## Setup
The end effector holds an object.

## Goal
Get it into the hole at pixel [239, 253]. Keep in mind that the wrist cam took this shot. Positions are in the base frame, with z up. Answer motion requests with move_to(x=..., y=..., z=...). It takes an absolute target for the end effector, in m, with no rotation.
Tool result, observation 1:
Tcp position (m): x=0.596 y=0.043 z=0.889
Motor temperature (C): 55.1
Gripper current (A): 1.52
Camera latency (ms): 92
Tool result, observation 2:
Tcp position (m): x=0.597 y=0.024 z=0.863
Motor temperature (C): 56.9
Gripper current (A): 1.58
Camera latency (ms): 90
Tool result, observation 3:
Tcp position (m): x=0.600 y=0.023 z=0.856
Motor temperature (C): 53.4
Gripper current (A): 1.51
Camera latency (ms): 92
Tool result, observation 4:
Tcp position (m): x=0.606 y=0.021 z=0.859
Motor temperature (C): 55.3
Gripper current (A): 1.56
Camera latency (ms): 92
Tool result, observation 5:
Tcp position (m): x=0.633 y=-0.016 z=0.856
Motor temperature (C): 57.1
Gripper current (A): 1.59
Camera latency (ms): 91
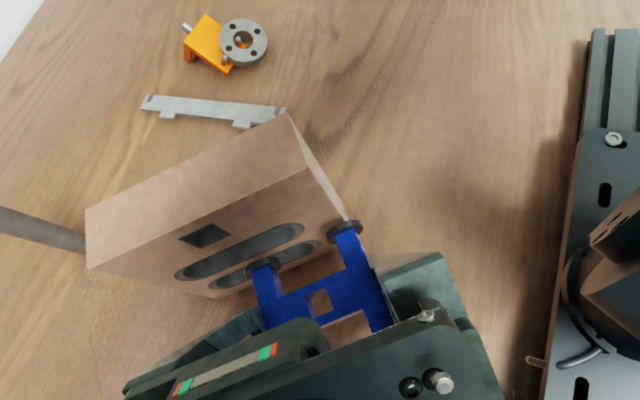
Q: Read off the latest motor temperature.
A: 57.1 C
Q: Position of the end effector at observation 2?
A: x=0.597 y=0.024 z=0.863
